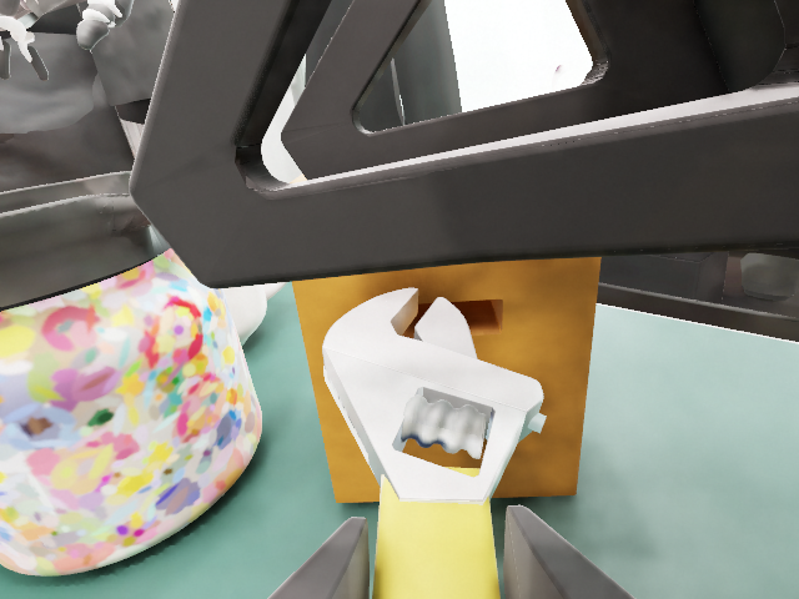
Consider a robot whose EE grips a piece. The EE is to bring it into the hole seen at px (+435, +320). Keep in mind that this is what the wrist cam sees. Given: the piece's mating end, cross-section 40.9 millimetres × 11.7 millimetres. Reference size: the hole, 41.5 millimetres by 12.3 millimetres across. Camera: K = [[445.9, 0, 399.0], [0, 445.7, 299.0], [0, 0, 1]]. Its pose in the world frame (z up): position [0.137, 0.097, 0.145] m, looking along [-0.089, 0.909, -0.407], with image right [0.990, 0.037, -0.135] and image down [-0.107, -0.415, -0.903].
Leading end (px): (408, 300)
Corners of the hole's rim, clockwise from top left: (367, 307), (502, 298), (502, 333), (372, 341)
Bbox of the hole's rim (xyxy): [367, 298, 502, 341]
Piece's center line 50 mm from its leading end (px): (402, 447)
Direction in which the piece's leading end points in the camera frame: [0.04, -0.61, 0.79]
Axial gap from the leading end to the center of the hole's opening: 5 mm
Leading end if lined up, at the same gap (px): (436, 327)
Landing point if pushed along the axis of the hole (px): (408, 293)
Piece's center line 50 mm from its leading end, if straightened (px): (403, 407)
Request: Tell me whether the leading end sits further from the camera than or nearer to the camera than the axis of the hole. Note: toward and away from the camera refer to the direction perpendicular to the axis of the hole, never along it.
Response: Nearer
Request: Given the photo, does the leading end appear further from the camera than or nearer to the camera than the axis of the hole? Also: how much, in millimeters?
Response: Nearer, 9 mm
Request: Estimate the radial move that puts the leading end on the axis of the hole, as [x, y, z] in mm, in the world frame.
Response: [7.4, 0.0, -10.2]
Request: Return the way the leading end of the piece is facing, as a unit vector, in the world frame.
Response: [0.03, 0.97, 0.23]
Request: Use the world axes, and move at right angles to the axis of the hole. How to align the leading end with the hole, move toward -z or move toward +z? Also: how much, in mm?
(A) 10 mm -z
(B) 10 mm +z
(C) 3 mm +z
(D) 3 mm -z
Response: A
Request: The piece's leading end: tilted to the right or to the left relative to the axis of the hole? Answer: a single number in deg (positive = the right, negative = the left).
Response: 1
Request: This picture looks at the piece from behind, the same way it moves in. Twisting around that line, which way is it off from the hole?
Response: Clockwise.
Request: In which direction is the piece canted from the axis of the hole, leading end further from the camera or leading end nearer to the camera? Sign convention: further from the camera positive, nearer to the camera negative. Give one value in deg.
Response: -13
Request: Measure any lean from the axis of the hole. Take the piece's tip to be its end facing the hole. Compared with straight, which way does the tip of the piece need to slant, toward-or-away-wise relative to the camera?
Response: Away from the camera
